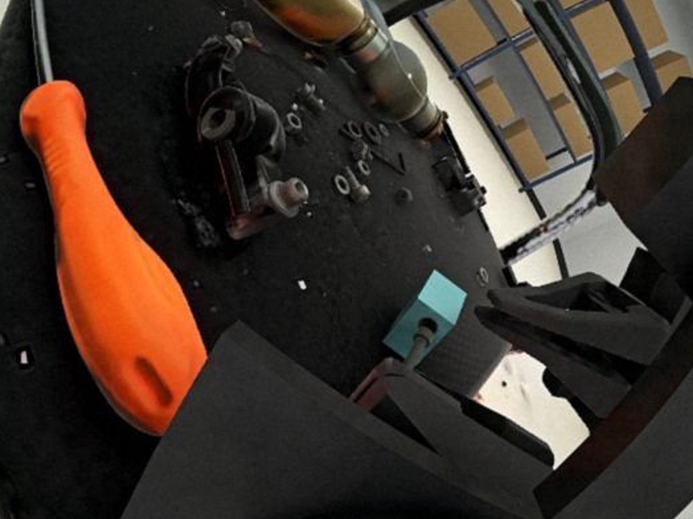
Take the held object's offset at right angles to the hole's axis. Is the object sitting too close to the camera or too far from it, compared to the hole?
Too close
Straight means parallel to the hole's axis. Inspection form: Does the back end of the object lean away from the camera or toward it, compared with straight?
The back end leans 12° away from the camera.
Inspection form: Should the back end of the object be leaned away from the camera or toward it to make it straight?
The back end should be leaned 12° toward the camera.
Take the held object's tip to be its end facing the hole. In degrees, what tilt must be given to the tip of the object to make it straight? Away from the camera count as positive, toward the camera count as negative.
+12°
